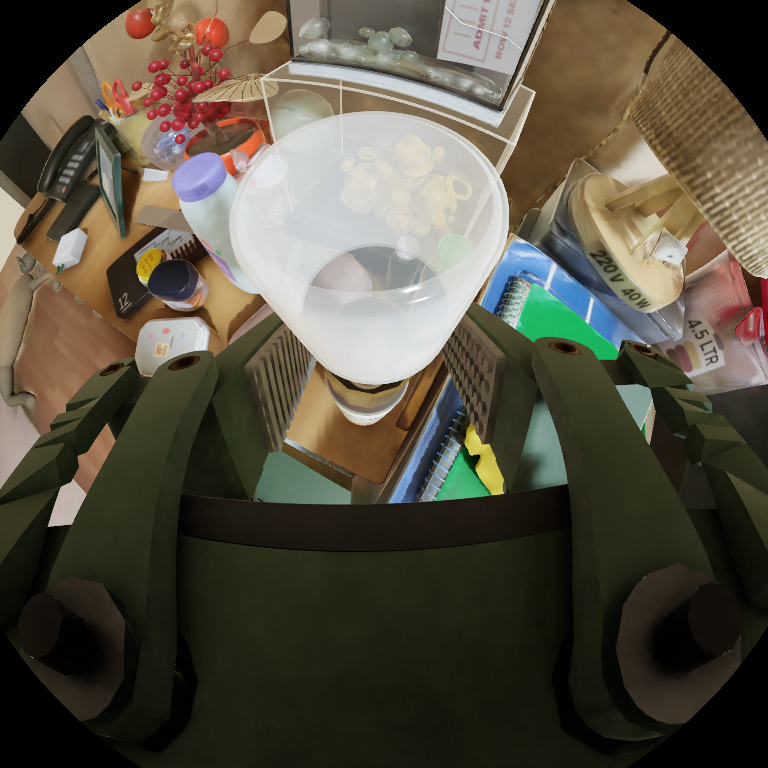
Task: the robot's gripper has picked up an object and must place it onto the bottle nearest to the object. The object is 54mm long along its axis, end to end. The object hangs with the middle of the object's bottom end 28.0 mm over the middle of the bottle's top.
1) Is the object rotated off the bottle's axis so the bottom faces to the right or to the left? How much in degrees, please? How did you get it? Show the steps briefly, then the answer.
Bottom at (375, 308)
50 mm back along its center line: (367, 195)
If it were straight, that would be at (391, 189)
The difference has a component of 22.6 px to the left
At about 6.17 px/mm, that's 22.6 / 6.17 = 3.7 mm
Its back end leans asin(3.7 / 50) = 4° that way, so its bottom points to the right
Final answer: Right, 4 degrees
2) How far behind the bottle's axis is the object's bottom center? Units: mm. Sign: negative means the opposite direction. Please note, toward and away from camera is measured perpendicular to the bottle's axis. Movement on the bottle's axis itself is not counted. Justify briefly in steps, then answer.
Bottom at (375, 308), bottle at (370, 345)
Gap along the axis ≈ 28.0 mm
Pushed straight on, it lands at (371, 336)
Its miss has a component of 8.3 px away from the viewer
Scale that way ≈ 2.45 px/mm
Offset = 8.3 / 2.45 = 3.4 mm
Final answer: 3.4
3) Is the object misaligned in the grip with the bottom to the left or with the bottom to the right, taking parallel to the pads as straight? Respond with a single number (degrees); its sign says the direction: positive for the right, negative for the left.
0
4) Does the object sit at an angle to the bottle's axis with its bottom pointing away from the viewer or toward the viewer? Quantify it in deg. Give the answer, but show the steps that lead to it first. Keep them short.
If it were straight, the object would be seen about 24° from end-on
It's seen about 22° from end-on
Its back end leans 24 - 22 = 2° toward the viewer, so its bottom points away from the viewer
Final answer: Away, 2 degrees
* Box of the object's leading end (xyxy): [299, 244, 451, 384]
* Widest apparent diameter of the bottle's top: 104 px
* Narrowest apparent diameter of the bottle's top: 98 px
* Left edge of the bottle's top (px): (318, 339)
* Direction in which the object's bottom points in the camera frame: [0.00, 0.14, 0.99]
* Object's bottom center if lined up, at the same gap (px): (374, 318)
